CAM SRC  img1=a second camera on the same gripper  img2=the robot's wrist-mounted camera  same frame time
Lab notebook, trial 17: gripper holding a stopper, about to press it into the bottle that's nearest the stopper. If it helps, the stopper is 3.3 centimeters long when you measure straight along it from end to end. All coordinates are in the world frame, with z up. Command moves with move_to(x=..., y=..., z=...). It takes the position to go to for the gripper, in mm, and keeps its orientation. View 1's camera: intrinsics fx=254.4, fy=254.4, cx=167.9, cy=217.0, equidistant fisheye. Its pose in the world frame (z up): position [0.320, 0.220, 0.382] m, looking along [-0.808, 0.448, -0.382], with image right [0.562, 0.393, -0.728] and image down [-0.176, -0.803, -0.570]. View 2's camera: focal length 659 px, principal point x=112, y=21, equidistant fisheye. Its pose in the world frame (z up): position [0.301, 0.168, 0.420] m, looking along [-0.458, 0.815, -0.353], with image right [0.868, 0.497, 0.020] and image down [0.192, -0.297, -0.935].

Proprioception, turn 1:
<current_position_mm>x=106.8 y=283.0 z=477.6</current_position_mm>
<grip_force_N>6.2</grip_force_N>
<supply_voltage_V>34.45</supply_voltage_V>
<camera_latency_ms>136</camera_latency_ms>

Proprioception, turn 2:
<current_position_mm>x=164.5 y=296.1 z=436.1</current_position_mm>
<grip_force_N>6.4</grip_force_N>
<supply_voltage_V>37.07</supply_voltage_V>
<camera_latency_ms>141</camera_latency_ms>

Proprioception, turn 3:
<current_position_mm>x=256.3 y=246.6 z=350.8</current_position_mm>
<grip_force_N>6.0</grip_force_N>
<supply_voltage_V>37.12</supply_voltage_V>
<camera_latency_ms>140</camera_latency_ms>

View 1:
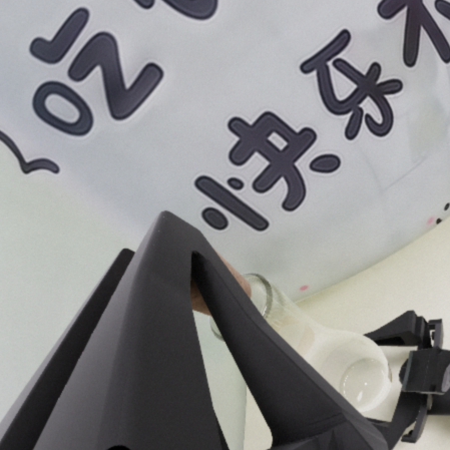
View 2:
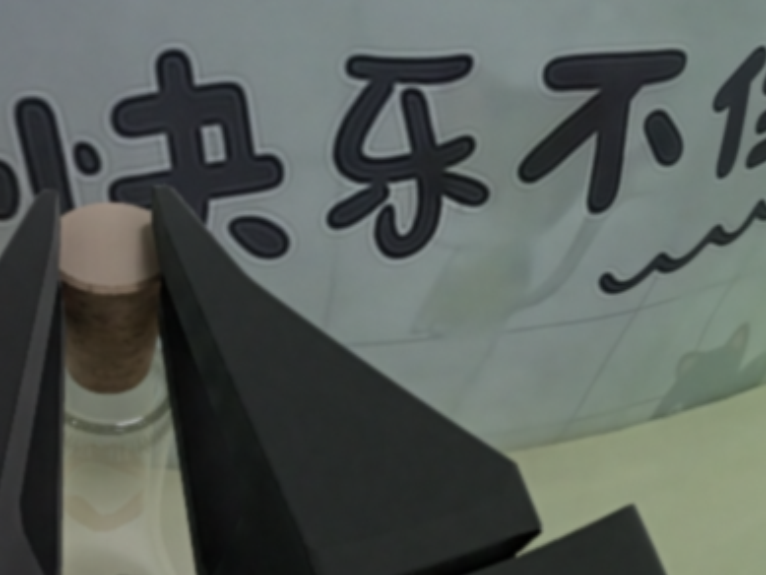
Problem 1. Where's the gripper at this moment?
x=256.3 y=246.6 z=350.8

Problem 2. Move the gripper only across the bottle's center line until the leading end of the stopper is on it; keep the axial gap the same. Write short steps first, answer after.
Now at x=256.3 y=246.6 z=350.8
Move by x=0.9 y=-1.3 z=0.0
x: 256.3 + 0.9 = 257.2
y: 246.6 - 1.3 = 245.3
z: 350.8 + 0.0 = 350.8
Final answer: move_to(x=257.2, y=245.3, z=350.8)

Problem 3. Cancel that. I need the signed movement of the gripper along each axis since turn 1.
x=149.5 y=-36.4 z=-126.8

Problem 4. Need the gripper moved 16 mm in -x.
move_to(x=240.3, y=246.6, z=350.8)
